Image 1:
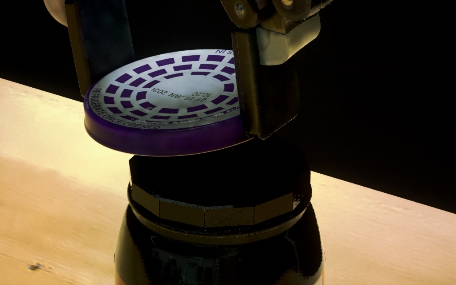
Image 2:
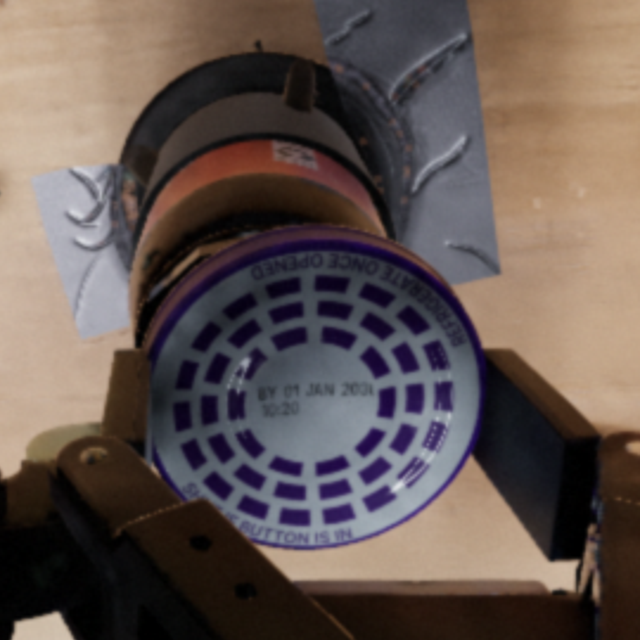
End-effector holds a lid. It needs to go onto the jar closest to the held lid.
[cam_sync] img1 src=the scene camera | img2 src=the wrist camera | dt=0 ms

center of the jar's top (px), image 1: (219, 165)
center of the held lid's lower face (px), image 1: (187, 111)
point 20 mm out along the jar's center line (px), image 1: (218, 110)
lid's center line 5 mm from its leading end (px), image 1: (185, 97)
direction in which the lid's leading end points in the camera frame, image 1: [0.11, 0.90, 0.42]
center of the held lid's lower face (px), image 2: (305, 386)
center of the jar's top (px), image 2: (264, 367)
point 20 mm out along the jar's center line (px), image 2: (267, 415)
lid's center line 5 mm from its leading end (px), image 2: (309, 398)
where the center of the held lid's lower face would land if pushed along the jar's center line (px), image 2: (299, 340)
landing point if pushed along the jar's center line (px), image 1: (188, 167)
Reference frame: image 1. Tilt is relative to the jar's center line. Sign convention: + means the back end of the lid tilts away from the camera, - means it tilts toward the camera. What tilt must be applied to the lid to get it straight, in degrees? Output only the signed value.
-2
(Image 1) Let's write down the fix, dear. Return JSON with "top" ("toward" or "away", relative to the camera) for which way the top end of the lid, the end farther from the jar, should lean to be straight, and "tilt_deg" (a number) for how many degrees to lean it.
{"top": "toward", "tilt_deg": 2}
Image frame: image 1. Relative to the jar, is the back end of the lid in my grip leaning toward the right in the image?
No
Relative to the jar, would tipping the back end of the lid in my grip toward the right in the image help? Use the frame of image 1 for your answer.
Yes
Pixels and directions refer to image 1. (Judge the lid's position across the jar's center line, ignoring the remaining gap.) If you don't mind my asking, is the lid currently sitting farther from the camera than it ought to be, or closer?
closer
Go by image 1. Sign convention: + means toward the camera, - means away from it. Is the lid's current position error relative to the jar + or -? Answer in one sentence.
The error is +.
